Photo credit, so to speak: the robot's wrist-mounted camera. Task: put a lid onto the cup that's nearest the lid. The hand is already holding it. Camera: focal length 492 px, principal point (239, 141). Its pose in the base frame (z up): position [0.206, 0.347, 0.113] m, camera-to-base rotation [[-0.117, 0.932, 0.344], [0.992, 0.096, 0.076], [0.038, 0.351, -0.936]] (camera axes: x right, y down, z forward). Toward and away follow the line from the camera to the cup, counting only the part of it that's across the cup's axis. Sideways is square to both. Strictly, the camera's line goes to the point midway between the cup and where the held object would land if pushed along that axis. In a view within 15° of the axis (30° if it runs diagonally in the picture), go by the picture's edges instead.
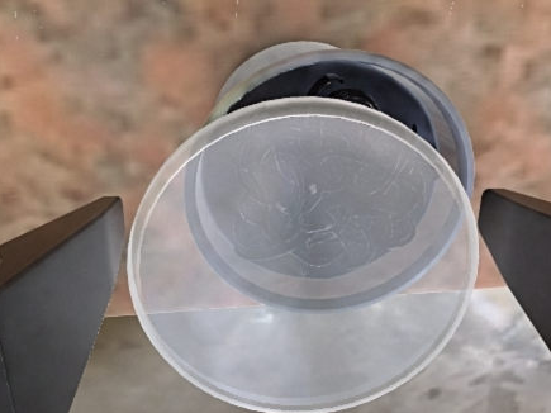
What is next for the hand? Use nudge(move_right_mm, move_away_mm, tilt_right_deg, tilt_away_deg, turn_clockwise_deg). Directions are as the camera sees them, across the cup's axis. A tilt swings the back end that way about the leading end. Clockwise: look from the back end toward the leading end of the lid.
nudge(12.8, -5.0, 0, 4, 0)

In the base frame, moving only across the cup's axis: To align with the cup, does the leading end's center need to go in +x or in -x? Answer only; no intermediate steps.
-x

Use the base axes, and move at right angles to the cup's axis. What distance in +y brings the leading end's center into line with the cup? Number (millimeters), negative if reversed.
+9.2

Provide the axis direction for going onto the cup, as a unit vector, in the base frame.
[0.00, 0.00, -1.00]

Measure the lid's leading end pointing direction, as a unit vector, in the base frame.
[0.06, 0.04, -1.00]

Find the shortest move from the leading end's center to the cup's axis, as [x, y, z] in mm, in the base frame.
[-10.2, 9.2, 0.0]
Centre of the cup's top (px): (330, 197)
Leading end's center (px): (300, 262)
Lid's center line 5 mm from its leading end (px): (302, 273)
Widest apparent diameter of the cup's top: 298 px
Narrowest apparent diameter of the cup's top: 259 px
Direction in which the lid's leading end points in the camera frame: [-0.01, -0.29, 0.96]
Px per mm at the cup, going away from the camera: 3.3
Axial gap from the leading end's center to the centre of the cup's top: 16.5 mm
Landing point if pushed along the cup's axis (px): (290, 227)
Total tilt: 4.1°
